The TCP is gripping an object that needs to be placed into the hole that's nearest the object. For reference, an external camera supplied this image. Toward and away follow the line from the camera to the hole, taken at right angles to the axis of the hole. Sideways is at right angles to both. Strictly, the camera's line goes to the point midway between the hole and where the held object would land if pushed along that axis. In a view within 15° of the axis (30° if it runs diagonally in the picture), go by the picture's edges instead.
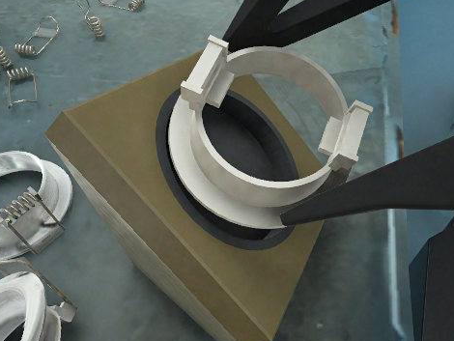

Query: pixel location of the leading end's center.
(265, 135)
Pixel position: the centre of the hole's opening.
(239, 160)
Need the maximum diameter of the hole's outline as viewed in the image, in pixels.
165 px
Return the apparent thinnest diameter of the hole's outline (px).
109 px
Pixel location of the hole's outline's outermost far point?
(276, 135)
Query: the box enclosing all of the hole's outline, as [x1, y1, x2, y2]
[166, 90, 295, 240]
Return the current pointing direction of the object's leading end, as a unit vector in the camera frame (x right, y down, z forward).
[-0.24, 0.37, 0.90]
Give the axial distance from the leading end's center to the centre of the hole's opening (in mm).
23 mm
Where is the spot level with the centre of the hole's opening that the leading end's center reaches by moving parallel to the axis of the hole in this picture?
(224, 164)
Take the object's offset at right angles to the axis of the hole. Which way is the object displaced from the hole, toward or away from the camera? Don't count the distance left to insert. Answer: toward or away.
toward
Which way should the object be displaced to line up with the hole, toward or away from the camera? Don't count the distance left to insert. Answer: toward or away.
away
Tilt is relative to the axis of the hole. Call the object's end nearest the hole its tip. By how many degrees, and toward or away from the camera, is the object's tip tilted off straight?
34 degrees, away from the camera.
